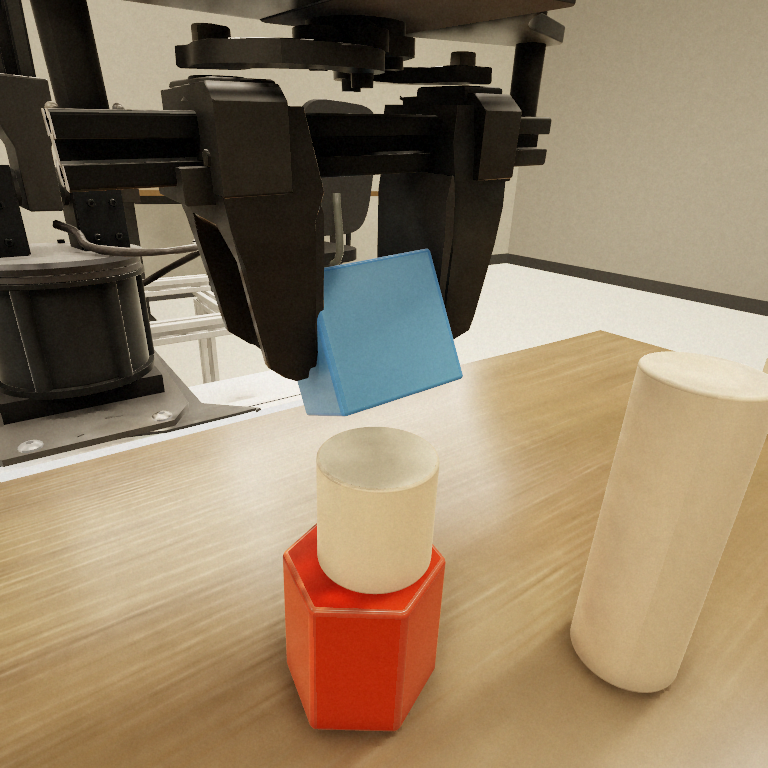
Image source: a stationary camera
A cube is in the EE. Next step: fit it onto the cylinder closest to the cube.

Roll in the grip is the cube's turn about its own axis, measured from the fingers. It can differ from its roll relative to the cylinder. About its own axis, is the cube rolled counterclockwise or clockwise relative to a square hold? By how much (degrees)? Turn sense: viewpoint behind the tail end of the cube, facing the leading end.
Clockwise, 7°
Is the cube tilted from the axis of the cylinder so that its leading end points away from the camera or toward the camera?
Toward
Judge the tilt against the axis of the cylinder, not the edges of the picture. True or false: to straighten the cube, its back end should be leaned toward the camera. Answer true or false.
true
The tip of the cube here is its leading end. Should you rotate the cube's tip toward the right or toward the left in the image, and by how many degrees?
Toward the left, 17°
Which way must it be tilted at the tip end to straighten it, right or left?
left
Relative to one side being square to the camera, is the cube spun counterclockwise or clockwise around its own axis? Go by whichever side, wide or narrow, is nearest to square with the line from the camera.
Counterclockwise
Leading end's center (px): (380, 398)
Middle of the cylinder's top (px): (377, 454)
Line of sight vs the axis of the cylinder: 59°
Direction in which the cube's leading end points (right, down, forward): [0.27, 0.96, 0.06]
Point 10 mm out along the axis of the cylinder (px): (379, 416)
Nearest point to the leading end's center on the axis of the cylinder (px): (379, 399)
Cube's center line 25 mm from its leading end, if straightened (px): (384, 289)
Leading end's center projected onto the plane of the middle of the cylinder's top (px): (378, 453)
